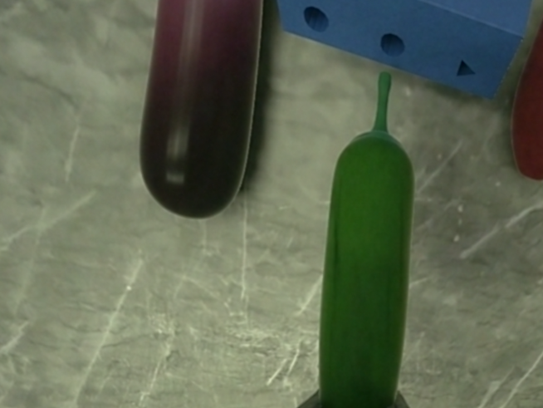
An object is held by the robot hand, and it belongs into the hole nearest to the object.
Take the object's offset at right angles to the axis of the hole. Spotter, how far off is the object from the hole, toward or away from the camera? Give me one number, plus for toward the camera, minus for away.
-4 mm
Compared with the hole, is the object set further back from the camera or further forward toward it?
Further back
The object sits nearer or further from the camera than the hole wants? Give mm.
Further, 4 mm.
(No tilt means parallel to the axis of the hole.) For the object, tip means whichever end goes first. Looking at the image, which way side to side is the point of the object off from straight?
Left
